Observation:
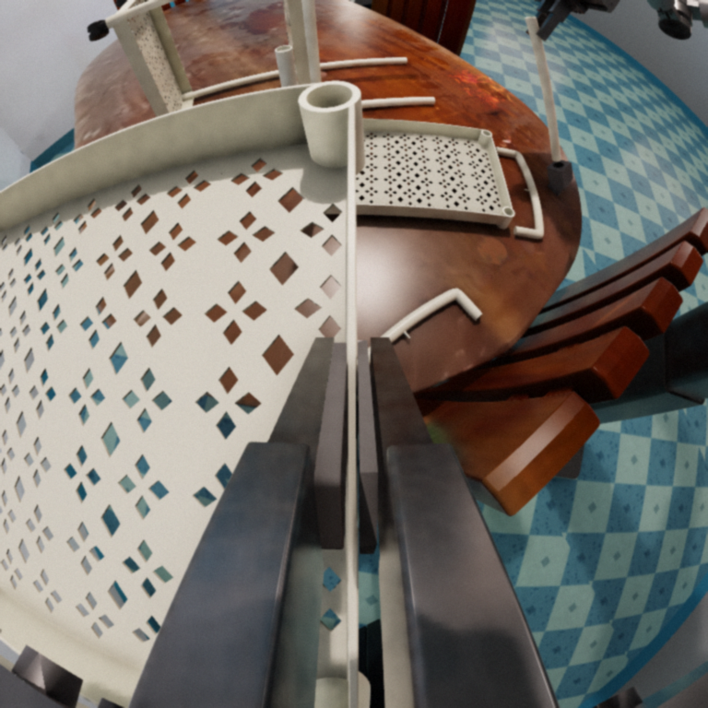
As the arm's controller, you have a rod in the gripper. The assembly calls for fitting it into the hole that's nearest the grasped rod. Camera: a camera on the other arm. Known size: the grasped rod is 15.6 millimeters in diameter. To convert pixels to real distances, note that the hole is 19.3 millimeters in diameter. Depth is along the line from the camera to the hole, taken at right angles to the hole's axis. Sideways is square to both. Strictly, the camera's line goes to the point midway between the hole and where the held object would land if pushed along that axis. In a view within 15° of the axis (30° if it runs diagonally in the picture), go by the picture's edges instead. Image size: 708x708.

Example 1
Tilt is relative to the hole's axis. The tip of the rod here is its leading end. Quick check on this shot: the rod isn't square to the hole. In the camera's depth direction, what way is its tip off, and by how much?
Away from the camera, 4°
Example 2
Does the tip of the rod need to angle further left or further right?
Further right
